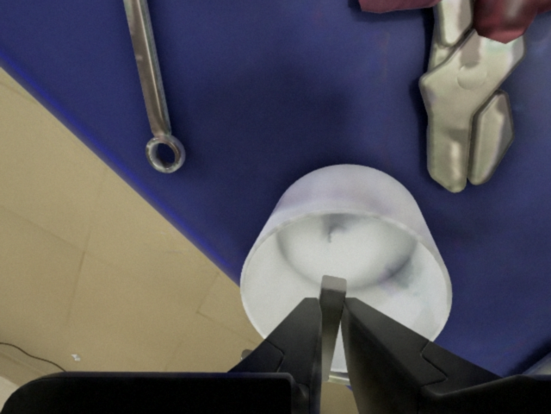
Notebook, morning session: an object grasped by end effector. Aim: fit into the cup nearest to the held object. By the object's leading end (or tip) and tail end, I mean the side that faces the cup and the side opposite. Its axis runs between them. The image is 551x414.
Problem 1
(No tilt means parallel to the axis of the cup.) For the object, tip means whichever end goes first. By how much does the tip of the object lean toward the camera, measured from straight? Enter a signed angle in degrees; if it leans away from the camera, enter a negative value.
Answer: -6°
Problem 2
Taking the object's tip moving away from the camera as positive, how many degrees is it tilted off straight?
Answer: 6°
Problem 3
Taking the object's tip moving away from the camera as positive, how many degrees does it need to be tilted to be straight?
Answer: -6°
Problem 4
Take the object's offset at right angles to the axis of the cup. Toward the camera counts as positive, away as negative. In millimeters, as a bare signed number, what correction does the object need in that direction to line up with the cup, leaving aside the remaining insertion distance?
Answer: 1.1
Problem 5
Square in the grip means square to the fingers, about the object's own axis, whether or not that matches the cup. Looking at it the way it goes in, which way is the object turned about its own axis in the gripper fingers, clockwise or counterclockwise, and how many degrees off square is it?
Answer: 8° clockwise
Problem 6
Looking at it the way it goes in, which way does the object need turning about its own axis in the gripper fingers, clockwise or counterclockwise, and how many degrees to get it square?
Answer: 8° counterclockwise
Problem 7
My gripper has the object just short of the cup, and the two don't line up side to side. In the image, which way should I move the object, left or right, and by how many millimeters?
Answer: Right, 3.5 mm
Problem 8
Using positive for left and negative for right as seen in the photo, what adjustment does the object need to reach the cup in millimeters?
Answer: -3.5 mm
